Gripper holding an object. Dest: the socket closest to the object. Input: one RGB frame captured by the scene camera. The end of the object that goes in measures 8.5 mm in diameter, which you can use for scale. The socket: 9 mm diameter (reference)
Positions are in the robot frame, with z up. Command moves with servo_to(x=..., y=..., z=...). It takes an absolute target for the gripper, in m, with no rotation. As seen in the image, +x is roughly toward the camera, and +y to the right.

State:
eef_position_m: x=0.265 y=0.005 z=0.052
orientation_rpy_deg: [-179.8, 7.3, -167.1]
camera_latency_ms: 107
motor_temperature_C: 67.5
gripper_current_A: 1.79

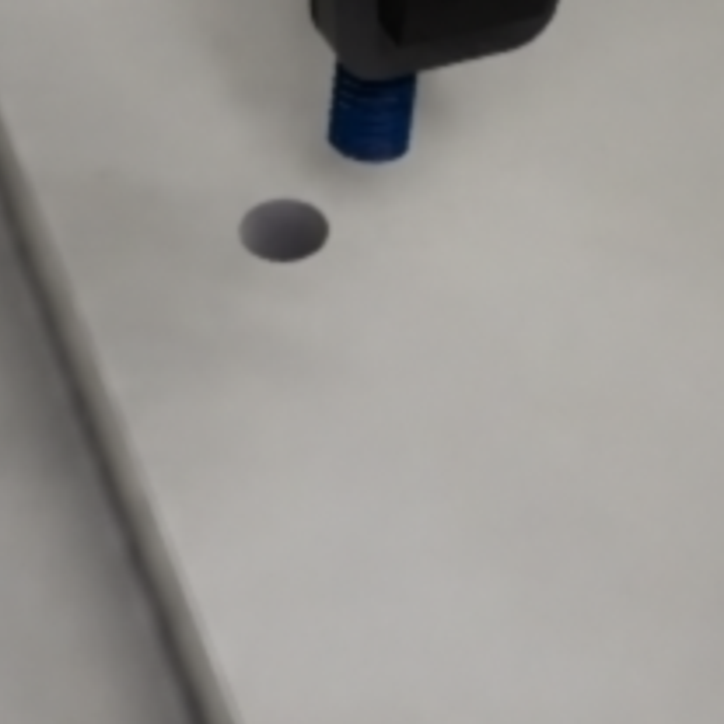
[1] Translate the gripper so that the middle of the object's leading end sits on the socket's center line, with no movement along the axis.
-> servo_to(x=0.266, y=-0.004, z=0.052)
